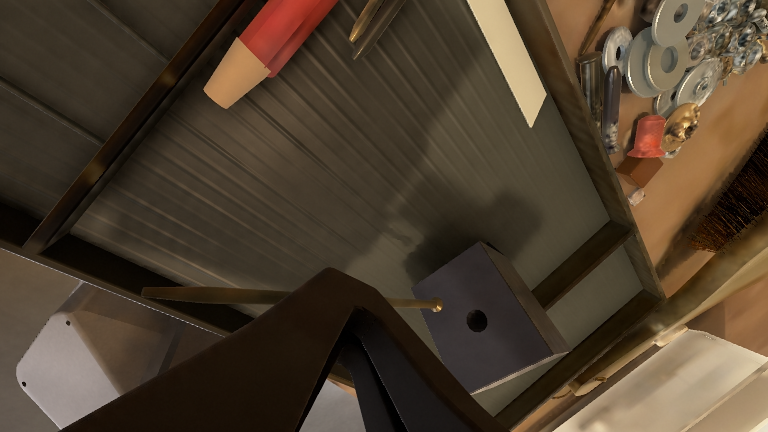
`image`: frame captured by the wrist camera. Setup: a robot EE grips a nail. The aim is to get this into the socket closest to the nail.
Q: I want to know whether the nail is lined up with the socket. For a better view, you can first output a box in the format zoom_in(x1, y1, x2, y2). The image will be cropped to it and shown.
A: zoom_in(360, 230, 520, 390)
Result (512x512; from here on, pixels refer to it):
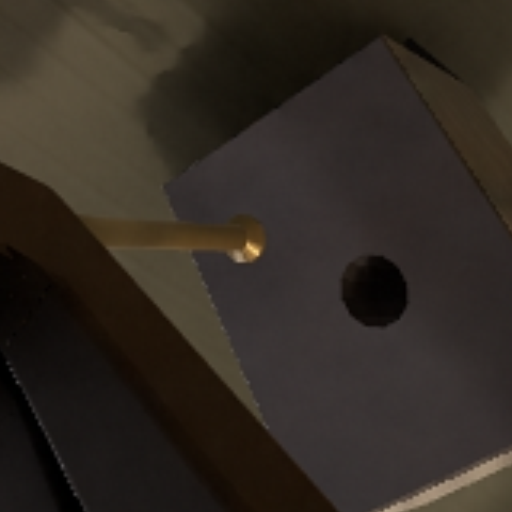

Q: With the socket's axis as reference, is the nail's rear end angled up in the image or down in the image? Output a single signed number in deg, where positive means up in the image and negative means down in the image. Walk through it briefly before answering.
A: Leading end at [248, 238]
20 mm back along its center line: [130, 234]
If it were straight, that would be at [135, 220]
The difference has a component of 13.8 px down in the image
At about 11.92 px/mm, that's 13.8 / 11.92 = 1.2 mm
Its rear end leans asin(1.2 / 20) = 3° that way, so its leading end points up in the image
=> -3

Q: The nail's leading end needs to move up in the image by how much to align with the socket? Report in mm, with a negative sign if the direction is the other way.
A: -3.4

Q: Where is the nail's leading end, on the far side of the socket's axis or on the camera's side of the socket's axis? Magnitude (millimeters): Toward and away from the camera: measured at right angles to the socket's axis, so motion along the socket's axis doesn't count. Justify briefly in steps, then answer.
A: Leading end at [248, 238], socket at [373, 290]
Gap along the axis ≈ 8.7 mm
Pushed straight in, it lands at [287, 244]
Its miss has a component of 88.4 px away from the camera
Scale that way ≈ 8.99 px/mm
Offset = 88.4 / 8.99 = 9.8 mm
=> 9.8 mm to the far side
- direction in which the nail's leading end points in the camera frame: [0.64, 0.24, 0.73]
